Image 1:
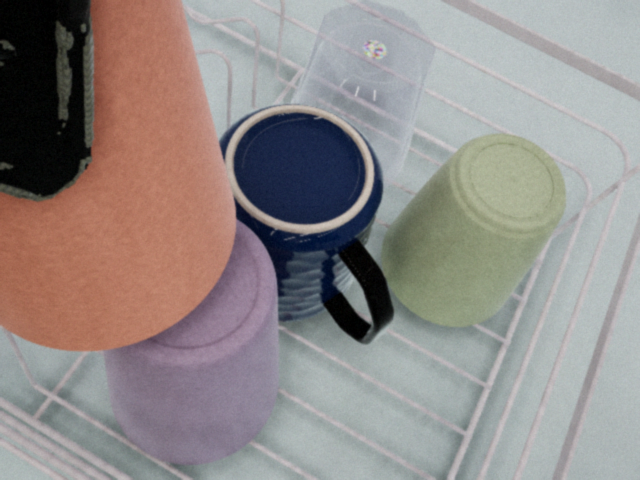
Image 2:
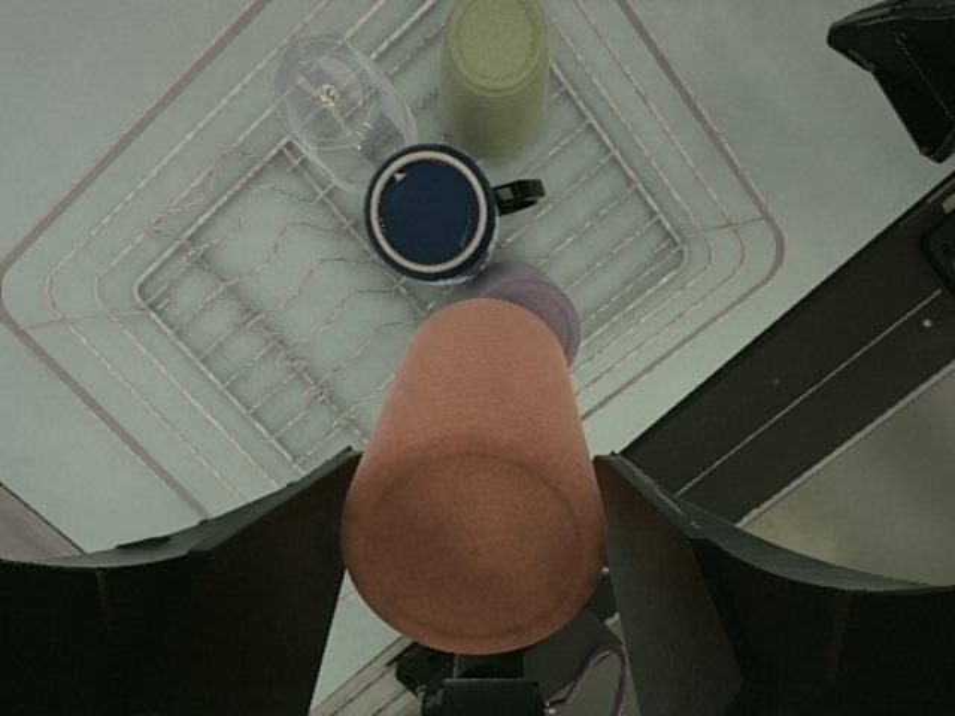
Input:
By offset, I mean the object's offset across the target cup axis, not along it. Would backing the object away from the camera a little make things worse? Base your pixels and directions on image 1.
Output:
Yes
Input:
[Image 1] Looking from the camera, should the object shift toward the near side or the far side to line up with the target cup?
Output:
Near side
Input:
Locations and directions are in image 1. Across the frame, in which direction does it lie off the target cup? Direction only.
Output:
left
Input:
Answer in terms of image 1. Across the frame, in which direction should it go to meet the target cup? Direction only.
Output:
right
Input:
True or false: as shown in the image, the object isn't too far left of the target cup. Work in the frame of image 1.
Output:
False
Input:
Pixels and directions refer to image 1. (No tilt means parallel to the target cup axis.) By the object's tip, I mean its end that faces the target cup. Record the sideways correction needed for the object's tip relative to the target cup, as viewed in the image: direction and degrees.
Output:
Left, 4.3°
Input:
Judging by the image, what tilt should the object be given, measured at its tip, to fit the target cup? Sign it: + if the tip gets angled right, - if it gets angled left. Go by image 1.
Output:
-4.3°
